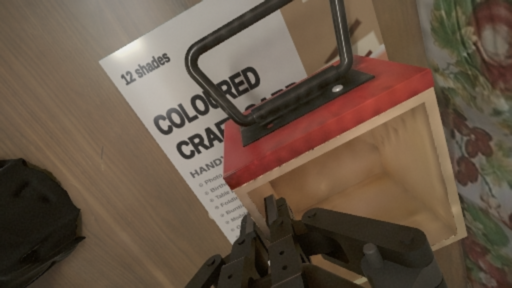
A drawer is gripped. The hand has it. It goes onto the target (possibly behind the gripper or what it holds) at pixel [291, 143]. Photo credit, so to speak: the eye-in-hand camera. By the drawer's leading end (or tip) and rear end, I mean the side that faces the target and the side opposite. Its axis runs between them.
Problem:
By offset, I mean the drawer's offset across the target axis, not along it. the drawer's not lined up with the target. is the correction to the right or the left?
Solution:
to the left
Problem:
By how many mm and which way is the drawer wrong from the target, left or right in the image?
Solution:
17 mm right
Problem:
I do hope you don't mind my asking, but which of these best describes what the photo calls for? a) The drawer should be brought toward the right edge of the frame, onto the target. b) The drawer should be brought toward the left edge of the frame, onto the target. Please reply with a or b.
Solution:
b
